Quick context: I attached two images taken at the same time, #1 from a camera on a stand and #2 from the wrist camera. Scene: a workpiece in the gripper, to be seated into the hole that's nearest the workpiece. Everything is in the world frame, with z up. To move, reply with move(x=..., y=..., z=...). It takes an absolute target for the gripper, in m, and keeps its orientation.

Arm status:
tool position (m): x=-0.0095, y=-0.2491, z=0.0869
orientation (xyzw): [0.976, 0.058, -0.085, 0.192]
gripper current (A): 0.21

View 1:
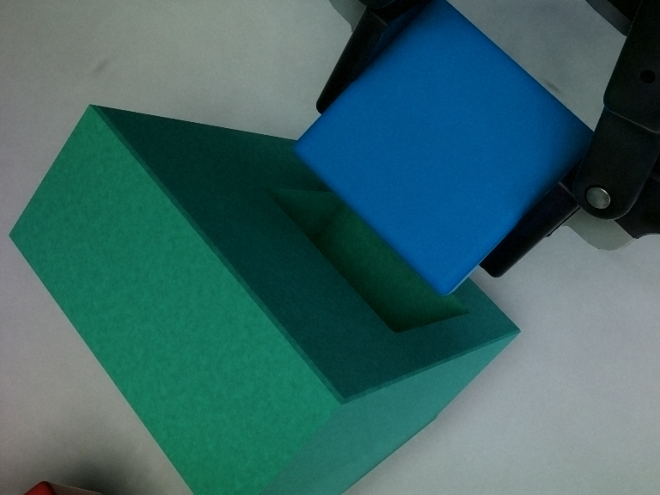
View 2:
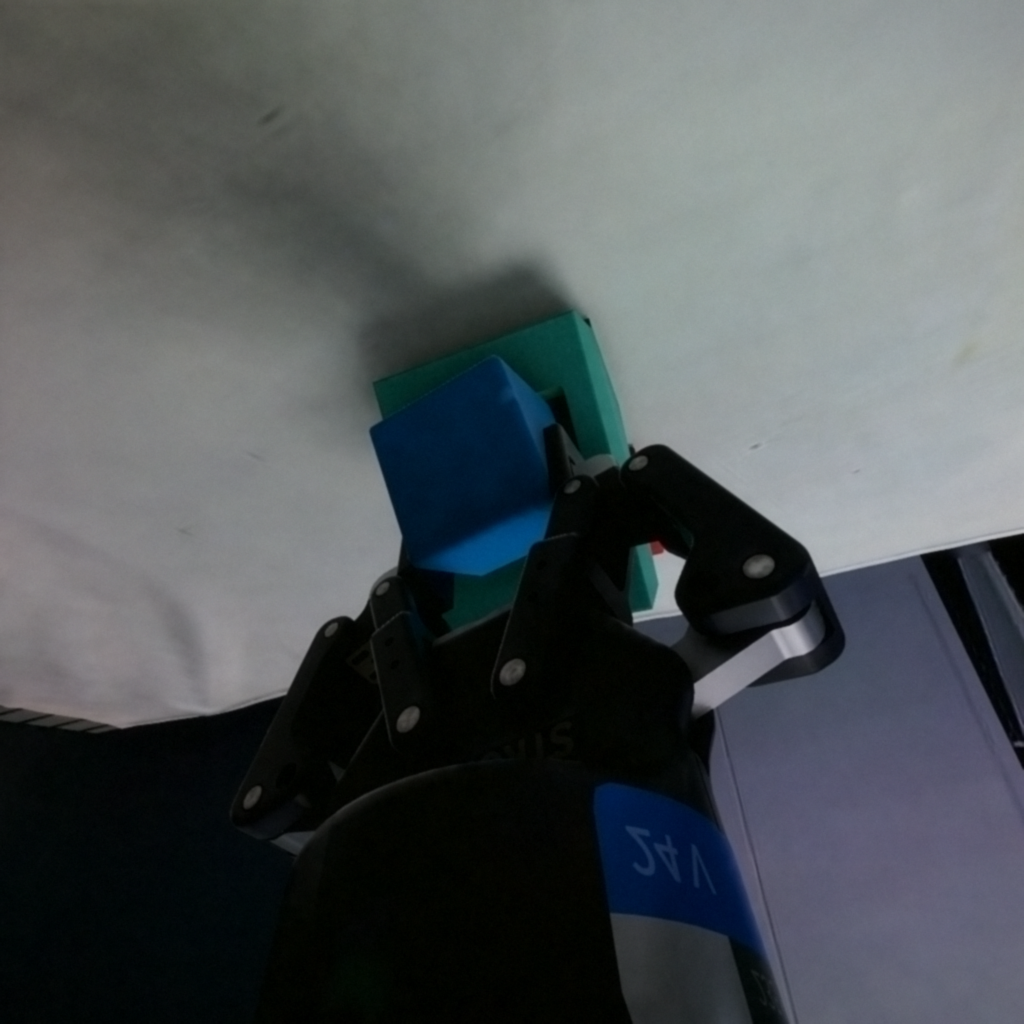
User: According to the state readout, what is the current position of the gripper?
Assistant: x=-0.0095, y=-0.2491, z=0.0869

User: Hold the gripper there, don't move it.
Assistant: move(x=-0.0095, y=-0.2491, z=0.0869)
